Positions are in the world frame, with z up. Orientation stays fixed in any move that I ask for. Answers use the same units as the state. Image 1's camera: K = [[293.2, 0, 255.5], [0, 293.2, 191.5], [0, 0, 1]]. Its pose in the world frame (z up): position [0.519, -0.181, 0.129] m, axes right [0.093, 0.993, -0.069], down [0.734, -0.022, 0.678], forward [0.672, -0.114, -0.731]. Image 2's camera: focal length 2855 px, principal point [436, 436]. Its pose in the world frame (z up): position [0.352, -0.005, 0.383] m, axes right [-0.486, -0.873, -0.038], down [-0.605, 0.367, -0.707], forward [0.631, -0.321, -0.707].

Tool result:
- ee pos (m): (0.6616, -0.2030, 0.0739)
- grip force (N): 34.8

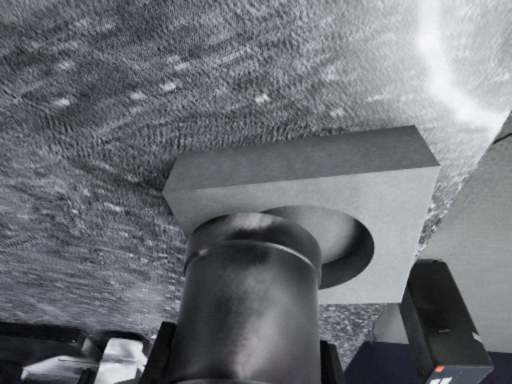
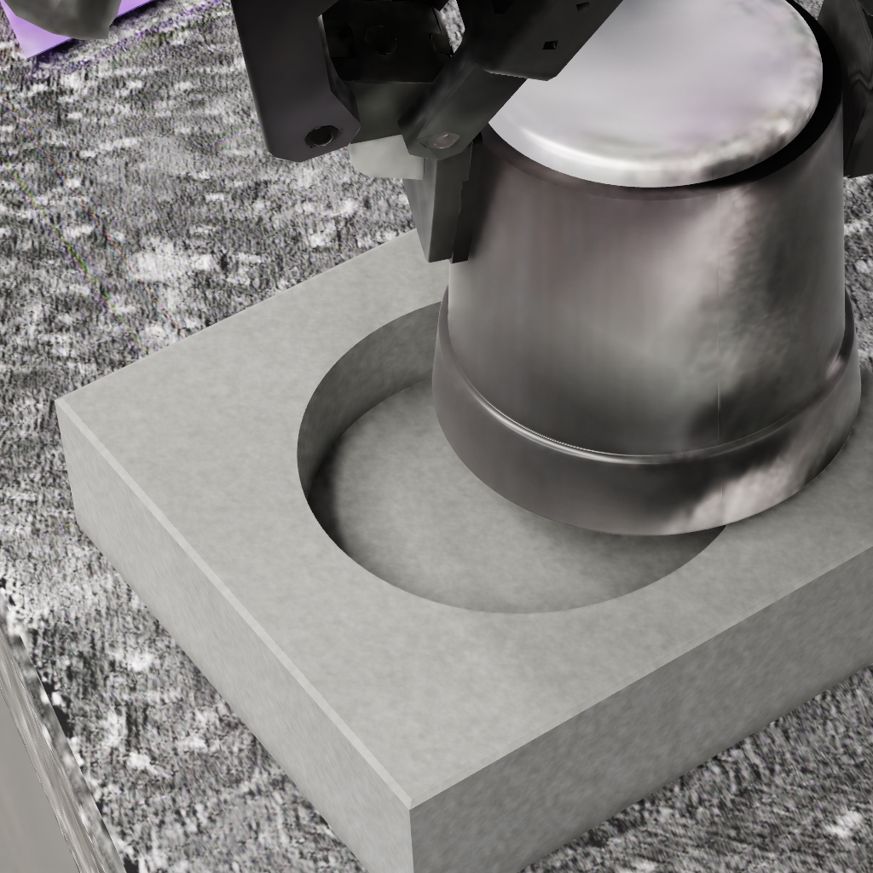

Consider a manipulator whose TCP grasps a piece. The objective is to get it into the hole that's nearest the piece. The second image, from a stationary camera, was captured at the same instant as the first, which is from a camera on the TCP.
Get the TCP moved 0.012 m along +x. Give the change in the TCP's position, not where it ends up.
(0.0120, 0.0000, 0.0000)

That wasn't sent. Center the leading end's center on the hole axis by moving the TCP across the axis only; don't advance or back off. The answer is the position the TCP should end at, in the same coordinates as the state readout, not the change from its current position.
(0.6601, -0.1776, 0.0739)
